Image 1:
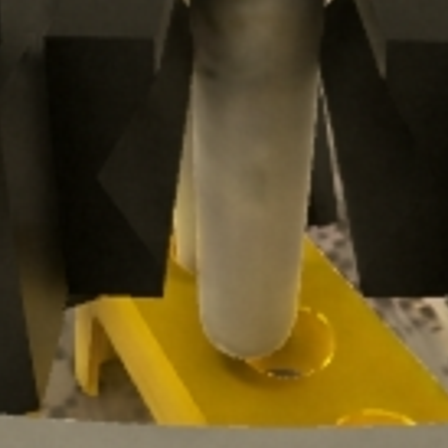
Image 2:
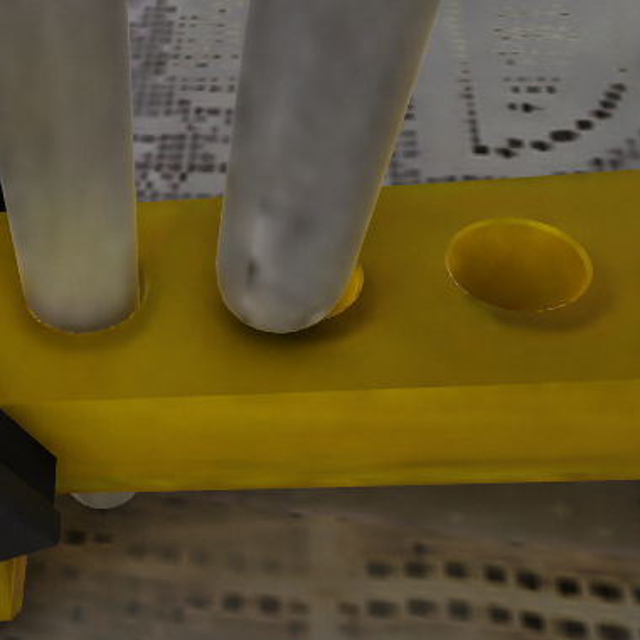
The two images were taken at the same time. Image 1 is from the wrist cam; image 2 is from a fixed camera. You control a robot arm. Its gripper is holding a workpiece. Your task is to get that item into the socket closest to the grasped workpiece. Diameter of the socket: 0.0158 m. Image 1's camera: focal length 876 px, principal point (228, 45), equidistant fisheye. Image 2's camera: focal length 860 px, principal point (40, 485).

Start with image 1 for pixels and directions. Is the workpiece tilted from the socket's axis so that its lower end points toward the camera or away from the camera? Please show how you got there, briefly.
Lower end at (247, 333)
50 mm back along its center line: (255, 87)
If it were straight, that would be at (251, 76)
The difference has a component of 10.4 px toward the camera
At about 3.93 px/mm, that's 10.4 / 3.93 = 2.6 mm
Its upper end leans asin(2.6 / 50) = 3° that way, so its lower end points away from the camera
Answer: away

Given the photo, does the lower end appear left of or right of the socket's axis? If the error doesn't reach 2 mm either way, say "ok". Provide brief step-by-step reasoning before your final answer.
Lower end at (247, 333), socket at (286, 339)
Gap along the axis ≈ 1.3 mm
Pushed straight in, it lands at (247, 338)
Its miss has a component of 39.4 px left
Scale that way ≈ 5.96 px/mm
Offset = 39.4 / 5.96 = 6.6 mm
Answer: left
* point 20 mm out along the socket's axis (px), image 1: (291, 252)
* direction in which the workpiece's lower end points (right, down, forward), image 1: [-0.01, 0.85, 0.53]
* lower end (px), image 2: (275, 300)
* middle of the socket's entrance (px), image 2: (294, 275)
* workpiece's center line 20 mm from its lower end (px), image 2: (305, 164)
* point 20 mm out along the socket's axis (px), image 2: (317, 138)
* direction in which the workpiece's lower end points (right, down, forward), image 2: [0.07, 0.54, 0.84]
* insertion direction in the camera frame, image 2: [0.12, 0.55, 0.82]
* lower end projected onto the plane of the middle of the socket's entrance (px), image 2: (273, 308)
